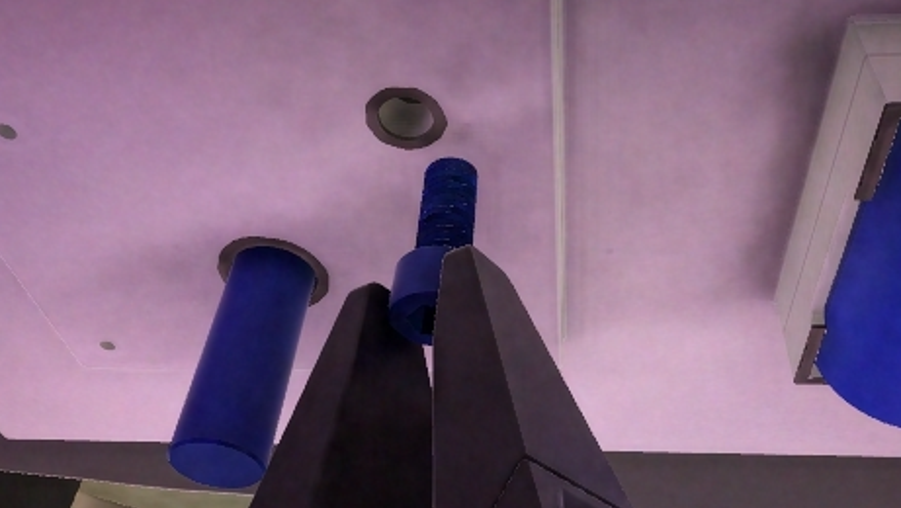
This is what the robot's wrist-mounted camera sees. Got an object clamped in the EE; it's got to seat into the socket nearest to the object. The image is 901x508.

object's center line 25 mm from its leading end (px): (436, 301)
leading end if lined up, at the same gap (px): (399, 151)
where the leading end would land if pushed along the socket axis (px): (455, 142)
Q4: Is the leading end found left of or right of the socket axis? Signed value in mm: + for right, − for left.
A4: 9
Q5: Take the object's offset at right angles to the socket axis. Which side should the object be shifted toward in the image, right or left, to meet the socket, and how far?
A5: Left, 9 mm
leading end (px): (451, 174)
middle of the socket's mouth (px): (405, 119)
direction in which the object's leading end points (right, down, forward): [0.07, -0.75, 0.66]
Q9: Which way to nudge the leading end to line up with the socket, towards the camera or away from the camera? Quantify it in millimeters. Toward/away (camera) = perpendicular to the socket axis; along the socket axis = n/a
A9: towards, 3 mm
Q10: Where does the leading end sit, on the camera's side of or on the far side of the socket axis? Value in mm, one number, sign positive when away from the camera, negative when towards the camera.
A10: 3
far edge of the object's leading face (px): (448, 192)
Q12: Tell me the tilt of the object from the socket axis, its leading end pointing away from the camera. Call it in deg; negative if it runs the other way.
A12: -1.6
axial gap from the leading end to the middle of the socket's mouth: 8 mm
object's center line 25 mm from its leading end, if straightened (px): (435, 298)
